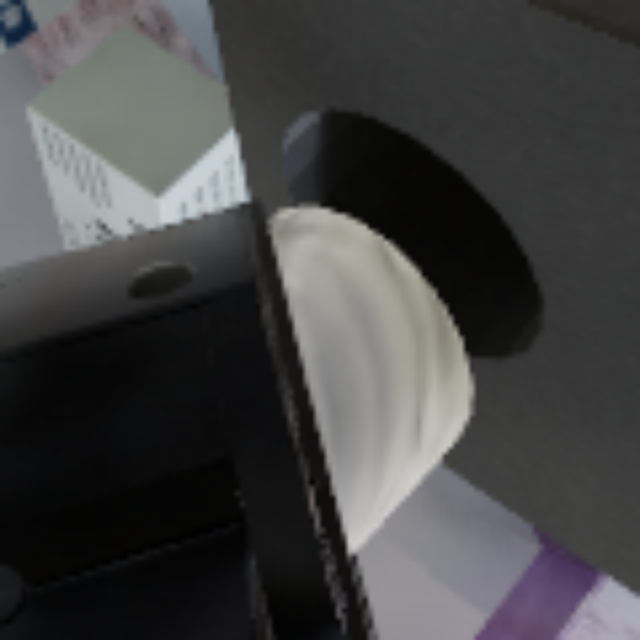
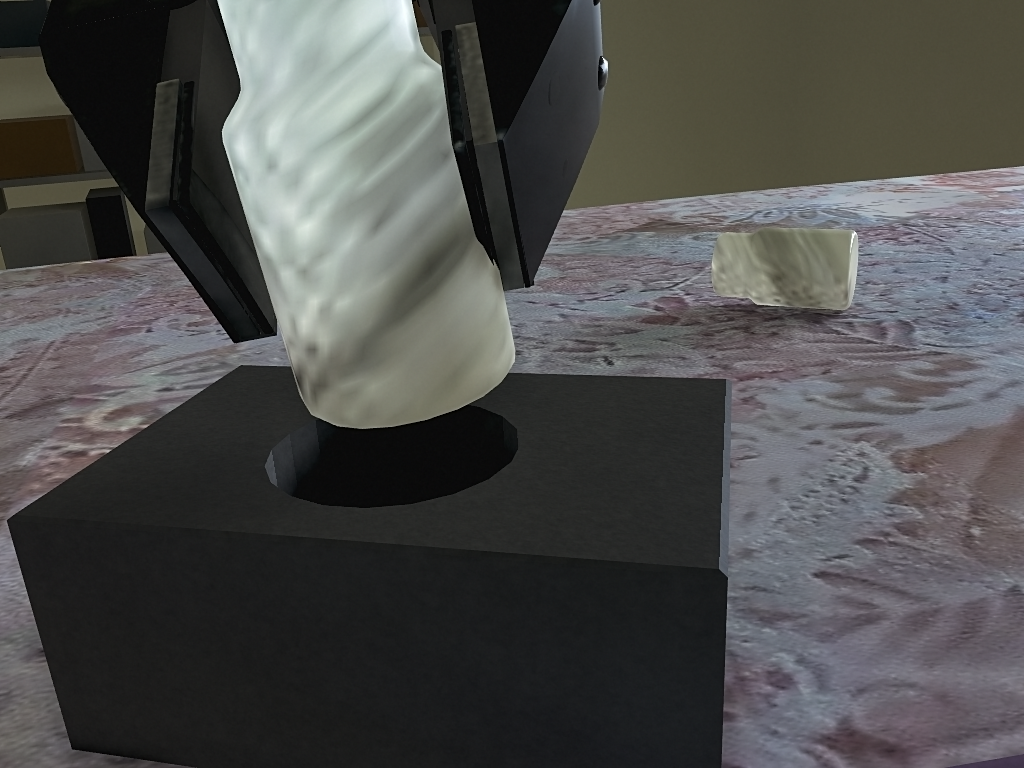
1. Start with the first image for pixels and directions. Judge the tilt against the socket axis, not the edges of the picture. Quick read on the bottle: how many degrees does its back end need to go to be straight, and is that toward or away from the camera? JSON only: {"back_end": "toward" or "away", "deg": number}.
{"back_end": "away", "deg": 5}
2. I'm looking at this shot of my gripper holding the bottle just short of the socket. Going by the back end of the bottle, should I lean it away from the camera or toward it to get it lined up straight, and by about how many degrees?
Away from the camera, 5°
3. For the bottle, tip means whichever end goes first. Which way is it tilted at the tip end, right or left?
right
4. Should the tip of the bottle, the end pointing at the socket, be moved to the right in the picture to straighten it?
No
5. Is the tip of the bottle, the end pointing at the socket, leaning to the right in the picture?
Yes
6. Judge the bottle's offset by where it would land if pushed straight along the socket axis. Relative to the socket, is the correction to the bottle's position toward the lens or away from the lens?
Toward the lens
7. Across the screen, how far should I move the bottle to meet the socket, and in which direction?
2.8 mm to the left
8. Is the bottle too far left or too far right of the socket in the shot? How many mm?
Right, 2.8 mm
